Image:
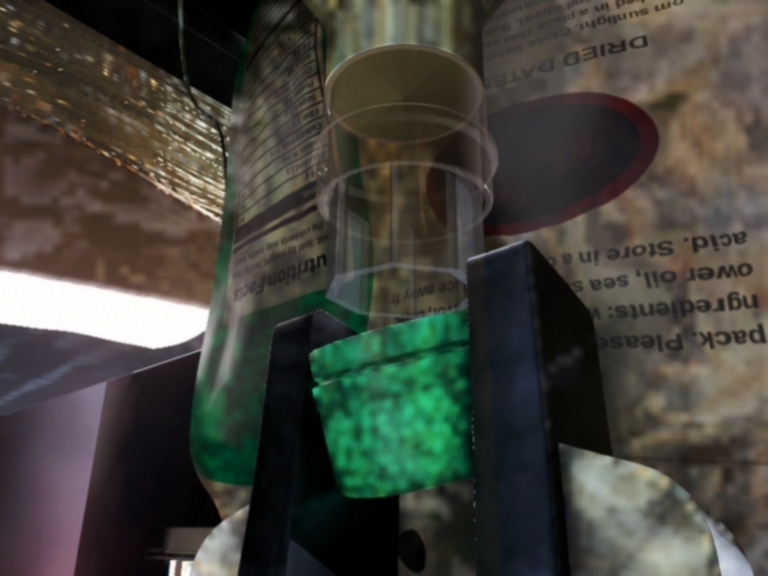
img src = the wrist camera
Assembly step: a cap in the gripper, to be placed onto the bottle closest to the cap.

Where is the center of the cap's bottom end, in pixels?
[405, 331]
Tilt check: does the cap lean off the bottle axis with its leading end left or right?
left
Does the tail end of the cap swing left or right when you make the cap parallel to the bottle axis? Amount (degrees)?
14 deg left
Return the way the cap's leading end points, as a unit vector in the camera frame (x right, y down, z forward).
[-0.24, -0.96, 0.15]
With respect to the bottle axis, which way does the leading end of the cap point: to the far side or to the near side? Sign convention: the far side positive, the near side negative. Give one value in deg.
-12
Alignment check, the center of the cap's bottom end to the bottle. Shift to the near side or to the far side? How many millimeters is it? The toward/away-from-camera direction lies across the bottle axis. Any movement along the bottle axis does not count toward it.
0.1 mm to the far side
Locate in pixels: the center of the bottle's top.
[404, 294]
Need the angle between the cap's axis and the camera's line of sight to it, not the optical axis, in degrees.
85
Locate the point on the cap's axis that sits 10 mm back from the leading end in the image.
[425, 409]
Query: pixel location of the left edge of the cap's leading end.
[308, 355]
